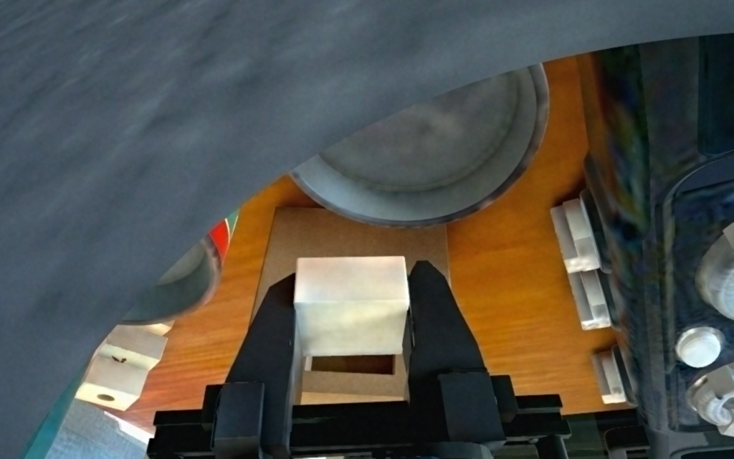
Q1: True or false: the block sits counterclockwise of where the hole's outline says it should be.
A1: True.
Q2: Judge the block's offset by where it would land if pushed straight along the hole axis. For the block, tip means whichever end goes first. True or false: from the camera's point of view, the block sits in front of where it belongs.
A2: True
